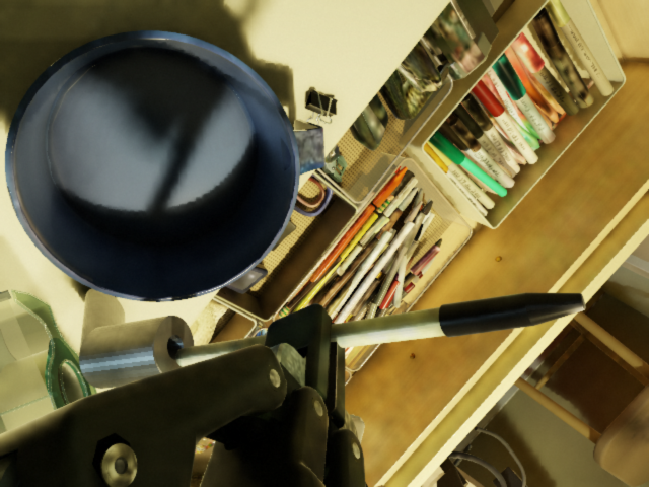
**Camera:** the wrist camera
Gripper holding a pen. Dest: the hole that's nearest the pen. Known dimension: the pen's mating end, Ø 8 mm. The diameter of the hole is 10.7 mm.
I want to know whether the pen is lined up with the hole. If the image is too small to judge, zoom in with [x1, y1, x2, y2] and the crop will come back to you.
[150, 290, 260, 400]
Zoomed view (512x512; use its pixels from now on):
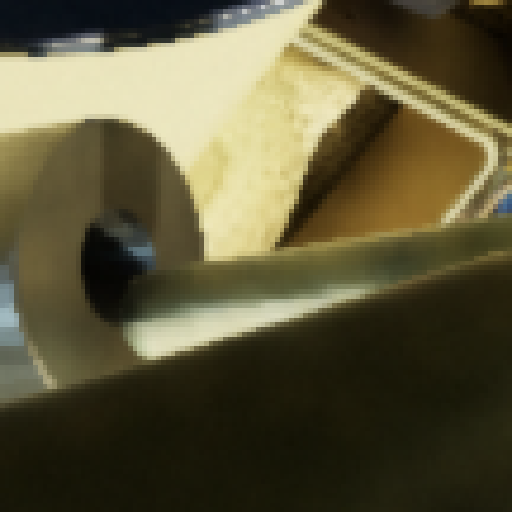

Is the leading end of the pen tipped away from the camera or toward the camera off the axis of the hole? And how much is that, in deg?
away, 17 degrees

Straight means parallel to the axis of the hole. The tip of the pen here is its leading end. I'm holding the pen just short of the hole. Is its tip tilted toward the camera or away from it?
Away from the camera.
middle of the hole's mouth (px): (118, 266)
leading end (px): (155, 314)
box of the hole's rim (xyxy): [80, 206, 154, 326]
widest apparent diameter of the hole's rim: 119 px
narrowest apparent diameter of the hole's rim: 74 px
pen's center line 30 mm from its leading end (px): (383, 282)
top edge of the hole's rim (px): (114, 206)
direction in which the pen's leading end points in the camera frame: [-0.80, 0.23, 0.56]
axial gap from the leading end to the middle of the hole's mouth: 4 mm
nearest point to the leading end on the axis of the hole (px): (151, 261)
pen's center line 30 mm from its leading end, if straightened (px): (448, 277)
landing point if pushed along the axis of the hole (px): (122, 318)
